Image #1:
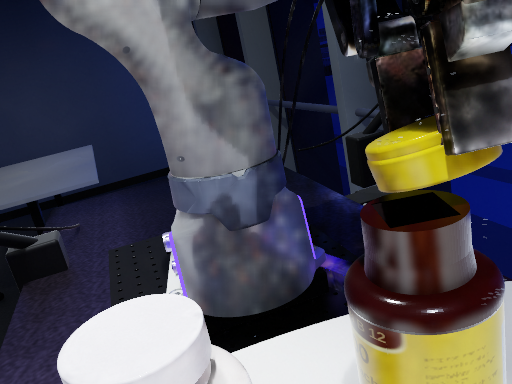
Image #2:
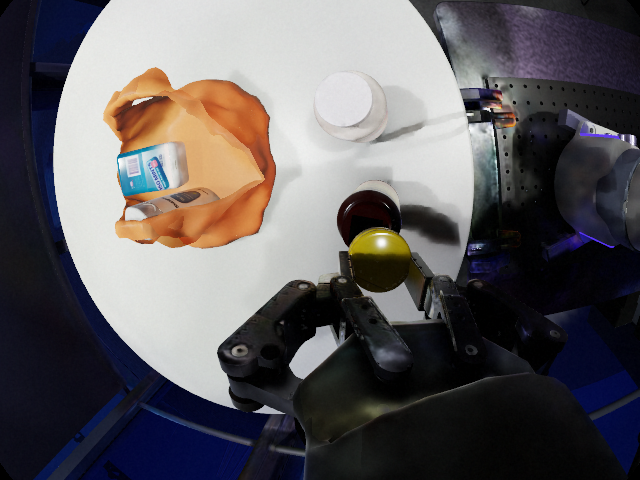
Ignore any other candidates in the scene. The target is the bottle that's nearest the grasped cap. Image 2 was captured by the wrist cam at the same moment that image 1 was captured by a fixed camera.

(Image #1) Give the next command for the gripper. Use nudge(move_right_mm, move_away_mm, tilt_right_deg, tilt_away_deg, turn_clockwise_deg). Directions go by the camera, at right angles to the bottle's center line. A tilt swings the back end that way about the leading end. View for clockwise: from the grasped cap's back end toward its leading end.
nudge(-8.3, -14.8, 13, -6, 0)
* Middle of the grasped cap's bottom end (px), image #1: [437, 168]
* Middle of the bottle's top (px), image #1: [412, 208]
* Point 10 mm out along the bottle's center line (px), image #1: [410, 179]
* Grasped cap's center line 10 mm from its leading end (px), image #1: [427, 140]
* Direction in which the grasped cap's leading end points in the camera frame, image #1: [0.37, 0.92, 0.13]
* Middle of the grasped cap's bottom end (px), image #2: [377, 257]
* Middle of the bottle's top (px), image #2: [365, 232]
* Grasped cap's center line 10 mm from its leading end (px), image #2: [379, 260]
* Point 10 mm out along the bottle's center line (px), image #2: [363, 236]
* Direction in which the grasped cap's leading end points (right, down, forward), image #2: [0.07, -0.17, 0.98]
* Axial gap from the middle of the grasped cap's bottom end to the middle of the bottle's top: 8 mm
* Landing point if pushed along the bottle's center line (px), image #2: [378, 252]
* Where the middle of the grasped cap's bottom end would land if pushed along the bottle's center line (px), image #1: [438, 189]

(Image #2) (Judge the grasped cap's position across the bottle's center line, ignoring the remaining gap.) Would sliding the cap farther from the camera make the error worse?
Yes

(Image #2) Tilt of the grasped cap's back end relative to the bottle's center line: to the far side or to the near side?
Near side

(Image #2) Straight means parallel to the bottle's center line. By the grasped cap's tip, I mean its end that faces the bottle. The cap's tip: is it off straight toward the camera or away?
Away, by 11°.
